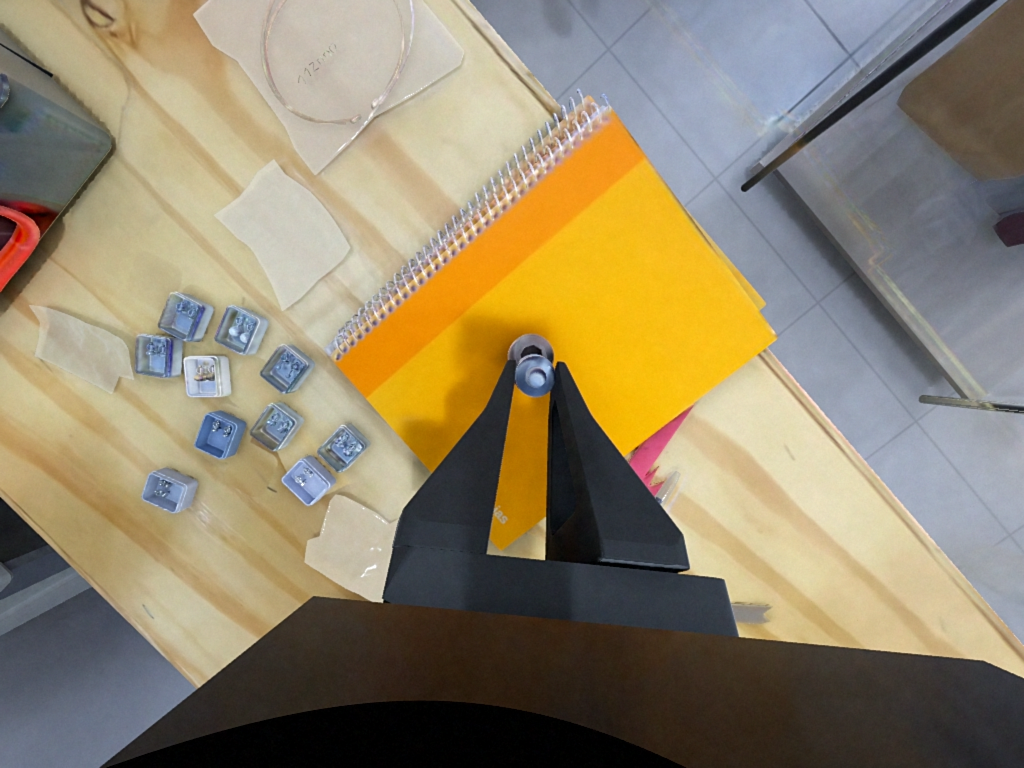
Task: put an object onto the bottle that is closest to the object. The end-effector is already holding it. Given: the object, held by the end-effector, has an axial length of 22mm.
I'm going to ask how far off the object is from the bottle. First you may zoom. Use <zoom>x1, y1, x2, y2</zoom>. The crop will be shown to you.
<zoom>470, 320, 580, 430</zoom>
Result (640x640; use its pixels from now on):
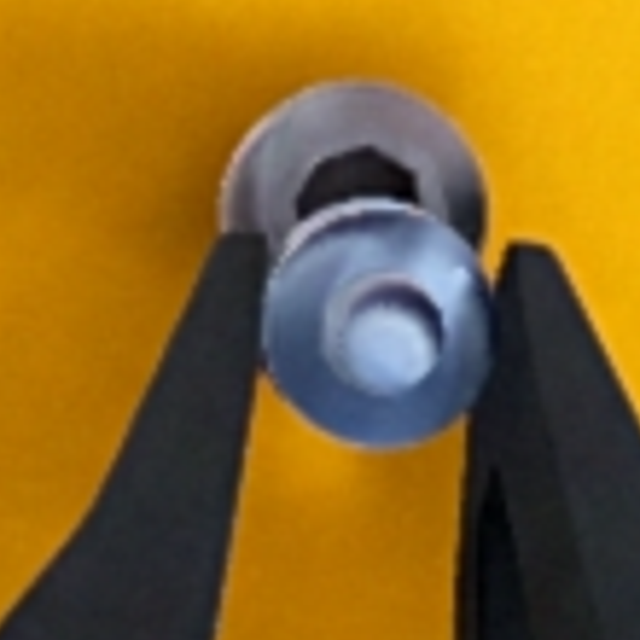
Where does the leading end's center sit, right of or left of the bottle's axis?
right
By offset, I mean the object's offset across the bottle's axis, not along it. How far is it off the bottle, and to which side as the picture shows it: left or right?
0.9 mm to the right
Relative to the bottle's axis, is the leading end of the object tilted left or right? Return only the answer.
left
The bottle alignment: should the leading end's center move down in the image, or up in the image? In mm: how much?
up, 7.6 mm
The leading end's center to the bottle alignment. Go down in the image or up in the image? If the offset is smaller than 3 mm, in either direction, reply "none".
up
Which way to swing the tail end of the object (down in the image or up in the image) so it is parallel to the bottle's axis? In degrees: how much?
down, 1°
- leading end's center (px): x=373, y=320
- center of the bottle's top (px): x=360, y=212
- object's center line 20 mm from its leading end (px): x=393, y=337
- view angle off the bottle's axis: 1°
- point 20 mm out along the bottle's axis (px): x=367, y=216
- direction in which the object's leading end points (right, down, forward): [0.01, -0.08, 1.00]
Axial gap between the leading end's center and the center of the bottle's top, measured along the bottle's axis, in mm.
Hard to tell when looking along the axis: about 0 to 9 mm. A side view would settle it.
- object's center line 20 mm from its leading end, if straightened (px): x=381, y=343
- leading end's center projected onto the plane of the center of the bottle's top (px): x=372, y=318
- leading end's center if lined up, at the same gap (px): x=361, y=212
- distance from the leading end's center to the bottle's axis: 7.7 mm
